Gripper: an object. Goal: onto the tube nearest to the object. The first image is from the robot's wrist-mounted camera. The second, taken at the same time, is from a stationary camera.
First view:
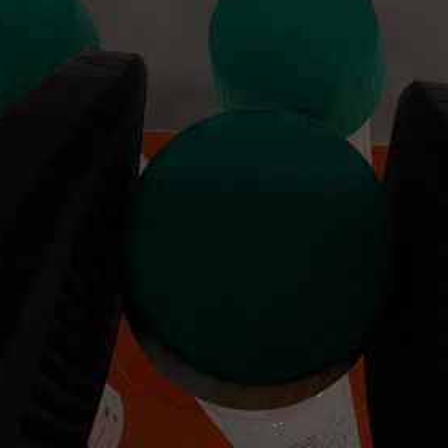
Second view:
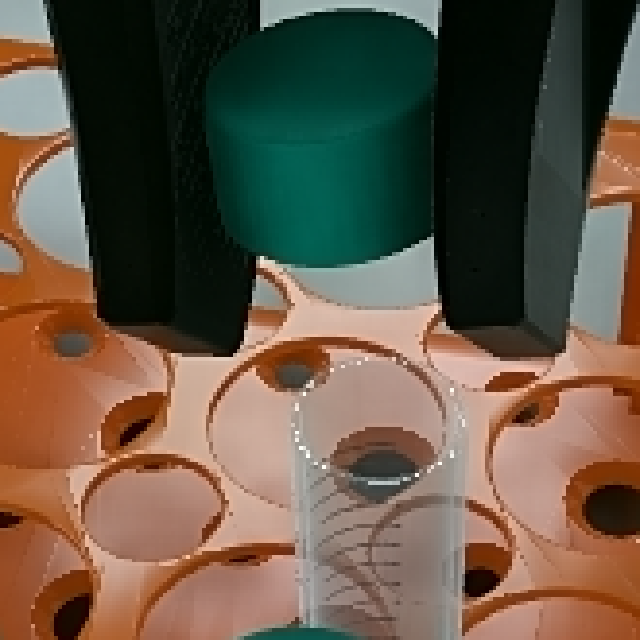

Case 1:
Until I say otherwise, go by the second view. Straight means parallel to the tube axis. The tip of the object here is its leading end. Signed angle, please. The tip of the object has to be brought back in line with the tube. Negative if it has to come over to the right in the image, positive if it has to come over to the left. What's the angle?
9°
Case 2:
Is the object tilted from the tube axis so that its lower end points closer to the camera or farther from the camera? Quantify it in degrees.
6° closer
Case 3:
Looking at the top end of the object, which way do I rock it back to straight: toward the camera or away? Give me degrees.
Toward the camera, 6°
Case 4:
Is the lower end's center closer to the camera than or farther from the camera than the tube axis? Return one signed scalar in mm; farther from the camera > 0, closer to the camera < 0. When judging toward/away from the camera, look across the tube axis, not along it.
1
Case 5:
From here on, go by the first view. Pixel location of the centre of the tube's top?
(258, 342)
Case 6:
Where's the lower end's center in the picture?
(253, 268)
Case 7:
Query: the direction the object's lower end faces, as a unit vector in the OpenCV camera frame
[-0.04, 0.42, 0.91]
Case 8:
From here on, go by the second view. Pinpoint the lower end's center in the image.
(347, 189)
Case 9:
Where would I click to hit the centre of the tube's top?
(379, 419)
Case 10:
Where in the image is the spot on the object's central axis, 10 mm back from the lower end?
(326, 86)
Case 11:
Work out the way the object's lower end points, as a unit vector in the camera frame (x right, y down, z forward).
[0.14, 0.69, 0.71]
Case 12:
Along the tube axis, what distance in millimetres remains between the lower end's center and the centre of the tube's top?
27 mm
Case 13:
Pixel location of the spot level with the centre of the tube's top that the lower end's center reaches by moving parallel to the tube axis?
(352, 415)
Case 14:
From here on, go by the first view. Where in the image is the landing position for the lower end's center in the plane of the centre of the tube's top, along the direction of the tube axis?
(283, 345)
